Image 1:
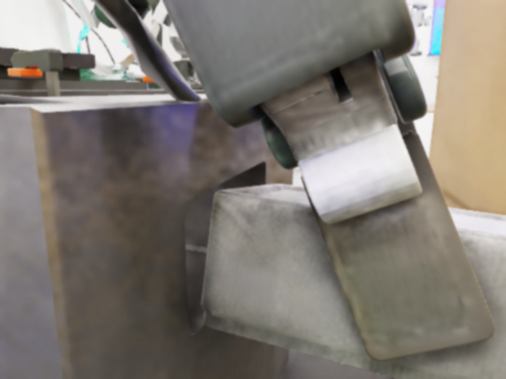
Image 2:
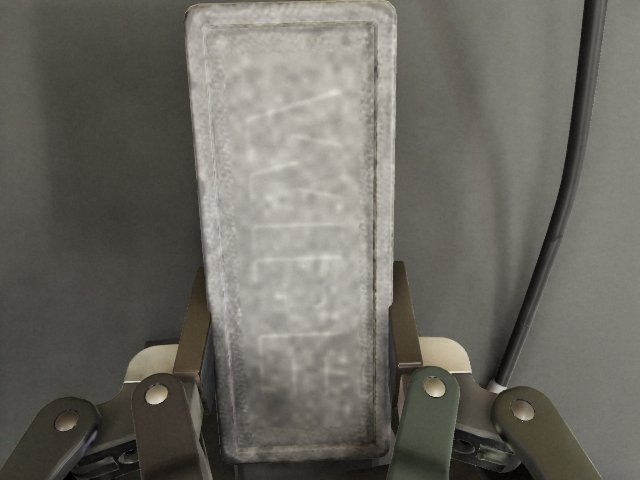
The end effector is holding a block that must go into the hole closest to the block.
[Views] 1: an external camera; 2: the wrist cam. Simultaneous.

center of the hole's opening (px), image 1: (234,235)
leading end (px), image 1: (241,240)
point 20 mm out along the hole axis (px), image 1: (305,245)
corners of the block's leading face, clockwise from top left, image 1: (210,186), (274,183), (262,275), (194,323)
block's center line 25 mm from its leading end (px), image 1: (331,257)
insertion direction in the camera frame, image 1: [-0.93, -0.09, 0.35]
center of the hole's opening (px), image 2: (314,438)
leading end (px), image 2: (306,431)
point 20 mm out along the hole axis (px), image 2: (313,385)
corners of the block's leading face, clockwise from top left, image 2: (238,406), (375,402), (388,461), (224,467)
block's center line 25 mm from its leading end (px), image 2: (303,362)
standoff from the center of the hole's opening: 1 mm
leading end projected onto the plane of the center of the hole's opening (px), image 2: (306,435)
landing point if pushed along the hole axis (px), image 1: (237,239)
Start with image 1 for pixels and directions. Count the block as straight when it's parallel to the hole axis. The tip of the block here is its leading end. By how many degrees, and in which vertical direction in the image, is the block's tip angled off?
3° up
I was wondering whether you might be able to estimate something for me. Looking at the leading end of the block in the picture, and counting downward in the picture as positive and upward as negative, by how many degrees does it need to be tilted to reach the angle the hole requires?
+3°
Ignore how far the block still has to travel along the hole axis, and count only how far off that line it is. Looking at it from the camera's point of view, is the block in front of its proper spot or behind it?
behind
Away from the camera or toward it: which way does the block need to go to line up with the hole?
toward
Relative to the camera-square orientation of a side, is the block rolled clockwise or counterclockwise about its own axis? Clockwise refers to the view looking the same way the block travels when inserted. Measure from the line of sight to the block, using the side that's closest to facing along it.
counterclockwise
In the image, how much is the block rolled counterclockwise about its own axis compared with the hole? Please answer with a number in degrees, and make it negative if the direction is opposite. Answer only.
-11
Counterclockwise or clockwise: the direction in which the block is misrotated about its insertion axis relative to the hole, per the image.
clockwise
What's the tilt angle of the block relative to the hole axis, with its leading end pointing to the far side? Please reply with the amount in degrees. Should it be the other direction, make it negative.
-1
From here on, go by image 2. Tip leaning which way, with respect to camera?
Toward the camera.
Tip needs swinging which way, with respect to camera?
Away from the camera.
